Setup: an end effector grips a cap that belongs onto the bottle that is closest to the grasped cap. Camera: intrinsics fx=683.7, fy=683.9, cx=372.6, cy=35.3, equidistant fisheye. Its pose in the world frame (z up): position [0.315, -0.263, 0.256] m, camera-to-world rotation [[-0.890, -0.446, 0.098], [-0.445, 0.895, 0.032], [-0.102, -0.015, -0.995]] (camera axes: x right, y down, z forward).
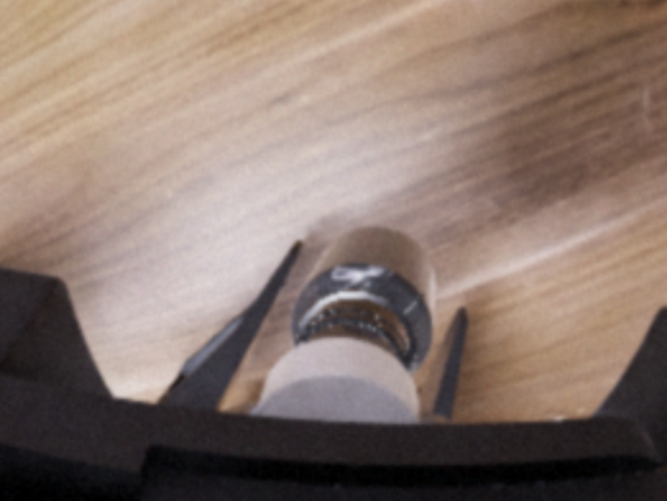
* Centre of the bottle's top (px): (348, 370)
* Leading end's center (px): (340, 404)
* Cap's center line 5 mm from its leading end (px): (339, 414)
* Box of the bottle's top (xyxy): [291, 318, 406, 418]
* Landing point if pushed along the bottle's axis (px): (355, 352)
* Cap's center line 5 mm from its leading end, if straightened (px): (337, 414)
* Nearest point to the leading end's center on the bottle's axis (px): (331, 423)

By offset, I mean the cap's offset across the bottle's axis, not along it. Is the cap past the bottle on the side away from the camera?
No

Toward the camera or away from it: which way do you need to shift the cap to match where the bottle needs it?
Away

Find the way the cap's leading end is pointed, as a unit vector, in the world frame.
[0.09, 0.03, -1.00]

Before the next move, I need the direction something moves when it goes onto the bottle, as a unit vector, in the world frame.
[0.00, 0.00, -1.00]

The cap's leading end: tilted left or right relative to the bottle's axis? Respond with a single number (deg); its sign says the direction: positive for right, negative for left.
-5

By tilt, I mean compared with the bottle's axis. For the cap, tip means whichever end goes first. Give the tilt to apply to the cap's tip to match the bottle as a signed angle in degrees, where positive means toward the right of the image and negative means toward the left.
+5°

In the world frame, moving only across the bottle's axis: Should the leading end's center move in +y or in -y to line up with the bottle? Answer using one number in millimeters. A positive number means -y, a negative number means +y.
-6

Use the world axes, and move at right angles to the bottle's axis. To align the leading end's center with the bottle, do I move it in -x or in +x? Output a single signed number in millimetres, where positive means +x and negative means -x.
-1
